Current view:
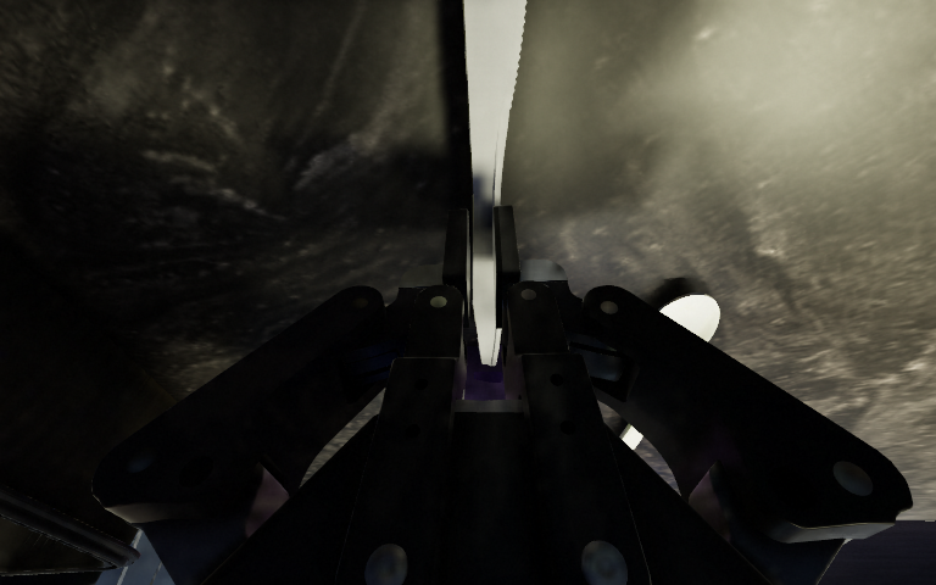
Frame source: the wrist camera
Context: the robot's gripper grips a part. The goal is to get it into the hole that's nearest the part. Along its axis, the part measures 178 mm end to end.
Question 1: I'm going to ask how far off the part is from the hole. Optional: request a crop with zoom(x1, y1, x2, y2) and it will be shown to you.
zoom(410, 290, 540, 420)
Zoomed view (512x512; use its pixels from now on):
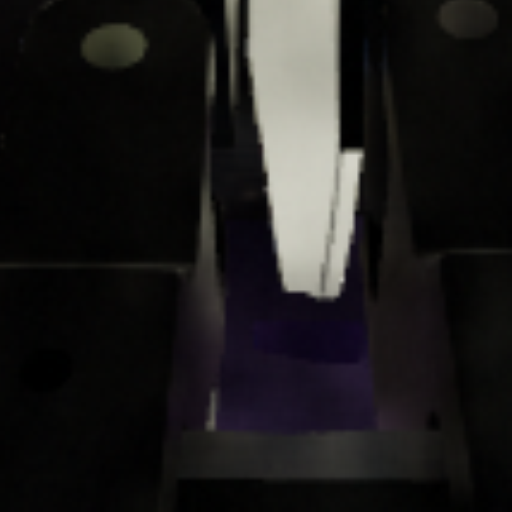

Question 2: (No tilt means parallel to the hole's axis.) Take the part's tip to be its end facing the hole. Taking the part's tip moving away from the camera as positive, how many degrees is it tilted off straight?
-3.8°

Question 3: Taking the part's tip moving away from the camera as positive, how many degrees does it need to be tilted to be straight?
3.8°

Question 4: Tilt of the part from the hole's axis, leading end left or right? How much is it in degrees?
0.7° left

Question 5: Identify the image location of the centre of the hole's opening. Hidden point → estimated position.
(307, 342)

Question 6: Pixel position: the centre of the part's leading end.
(311, 288)

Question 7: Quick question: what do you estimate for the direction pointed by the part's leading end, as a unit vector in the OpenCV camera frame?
[0.03, 0.81, 0.59]

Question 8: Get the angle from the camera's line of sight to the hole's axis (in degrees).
37.6

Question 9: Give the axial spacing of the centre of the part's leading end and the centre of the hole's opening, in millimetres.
9.5

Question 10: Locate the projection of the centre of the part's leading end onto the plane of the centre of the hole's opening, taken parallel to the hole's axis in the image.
(312, 339)

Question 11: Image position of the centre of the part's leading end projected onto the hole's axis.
(306, 291)
